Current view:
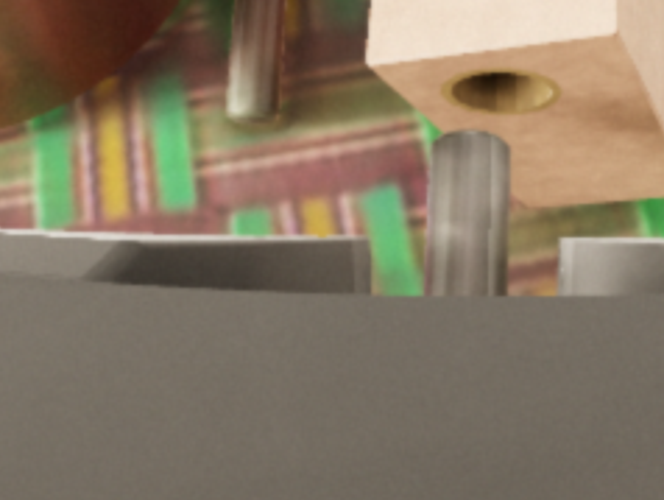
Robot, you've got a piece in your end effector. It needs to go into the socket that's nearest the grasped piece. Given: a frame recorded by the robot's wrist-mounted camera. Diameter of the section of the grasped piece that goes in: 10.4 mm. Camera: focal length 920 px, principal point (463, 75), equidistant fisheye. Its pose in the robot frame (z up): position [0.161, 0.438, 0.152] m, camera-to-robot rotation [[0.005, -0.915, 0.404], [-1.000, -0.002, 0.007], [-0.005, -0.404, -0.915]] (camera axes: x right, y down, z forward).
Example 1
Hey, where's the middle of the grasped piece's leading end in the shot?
(470, 139)

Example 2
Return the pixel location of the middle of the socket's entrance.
(501, 93)

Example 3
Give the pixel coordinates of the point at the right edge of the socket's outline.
(551, 94)

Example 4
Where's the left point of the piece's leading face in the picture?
(430, 137)

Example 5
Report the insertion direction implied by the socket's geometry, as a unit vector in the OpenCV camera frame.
[0.04, -0.91, 0.40]

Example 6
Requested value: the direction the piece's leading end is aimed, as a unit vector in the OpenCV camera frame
[0.03, -0.93, 0.37]

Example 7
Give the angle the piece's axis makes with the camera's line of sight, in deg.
72 degrees

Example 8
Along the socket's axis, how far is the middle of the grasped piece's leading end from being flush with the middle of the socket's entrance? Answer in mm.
6.6 mm

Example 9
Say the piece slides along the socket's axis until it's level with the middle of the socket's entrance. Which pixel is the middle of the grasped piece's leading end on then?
(472, 91)

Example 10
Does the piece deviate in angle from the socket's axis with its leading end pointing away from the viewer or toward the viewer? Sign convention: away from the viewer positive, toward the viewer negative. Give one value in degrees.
-2

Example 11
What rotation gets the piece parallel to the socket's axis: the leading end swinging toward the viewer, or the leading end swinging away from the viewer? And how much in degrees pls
away, 2 degrees

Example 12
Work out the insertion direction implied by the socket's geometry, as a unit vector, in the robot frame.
[1.00, -0.03, 0.00]

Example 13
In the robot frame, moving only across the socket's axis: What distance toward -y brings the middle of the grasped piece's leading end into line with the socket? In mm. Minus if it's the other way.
3.7

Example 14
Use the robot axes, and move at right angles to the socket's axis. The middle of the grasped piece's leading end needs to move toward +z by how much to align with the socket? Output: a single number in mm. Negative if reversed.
-0.3

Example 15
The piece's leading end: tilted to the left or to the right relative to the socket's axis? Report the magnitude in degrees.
0 degrees

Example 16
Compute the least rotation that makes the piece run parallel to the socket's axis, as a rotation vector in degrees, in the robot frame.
[0, 2, 0]

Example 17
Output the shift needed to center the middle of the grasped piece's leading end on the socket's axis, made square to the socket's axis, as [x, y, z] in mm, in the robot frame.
[-0.1, -3.7, -0.3]

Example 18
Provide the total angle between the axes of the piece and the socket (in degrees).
2 degrees
